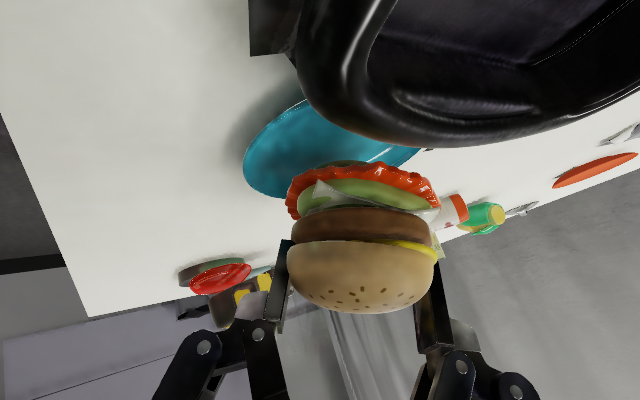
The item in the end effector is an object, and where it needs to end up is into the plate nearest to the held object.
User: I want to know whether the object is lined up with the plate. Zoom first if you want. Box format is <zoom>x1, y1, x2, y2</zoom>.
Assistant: <zoom>150, 20, 520, 390</zoom>
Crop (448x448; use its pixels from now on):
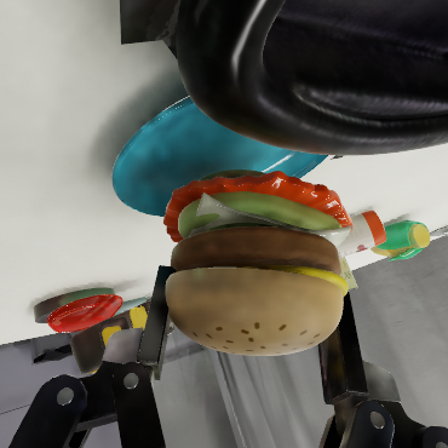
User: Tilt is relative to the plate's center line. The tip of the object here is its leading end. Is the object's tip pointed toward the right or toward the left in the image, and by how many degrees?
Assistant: Toward the right, 18°
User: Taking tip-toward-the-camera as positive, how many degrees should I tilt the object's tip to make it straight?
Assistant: 10 degrees
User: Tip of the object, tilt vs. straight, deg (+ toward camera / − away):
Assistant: -10°
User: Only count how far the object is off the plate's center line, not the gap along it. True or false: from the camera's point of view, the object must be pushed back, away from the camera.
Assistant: False
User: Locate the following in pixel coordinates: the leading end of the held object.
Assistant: [240, 195]
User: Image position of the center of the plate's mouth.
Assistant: [233, 167]
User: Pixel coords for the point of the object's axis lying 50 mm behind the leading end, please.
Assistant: [237, 308]
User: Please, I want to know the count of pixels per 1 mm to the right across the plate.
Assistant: 2.4
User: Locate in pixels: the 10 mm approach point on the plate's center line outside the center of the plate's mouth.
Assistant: [240, 187]
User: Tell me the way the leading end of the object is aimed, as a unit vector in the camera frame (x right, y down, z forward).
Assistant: [0.07, -0.90, 0.43]
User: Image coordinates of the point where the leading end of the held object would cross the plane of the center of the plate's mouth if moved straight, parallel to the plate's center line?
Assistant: [235, 180]
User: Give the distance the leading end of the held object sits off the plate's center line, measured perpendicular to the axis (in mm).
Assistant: 13 mm
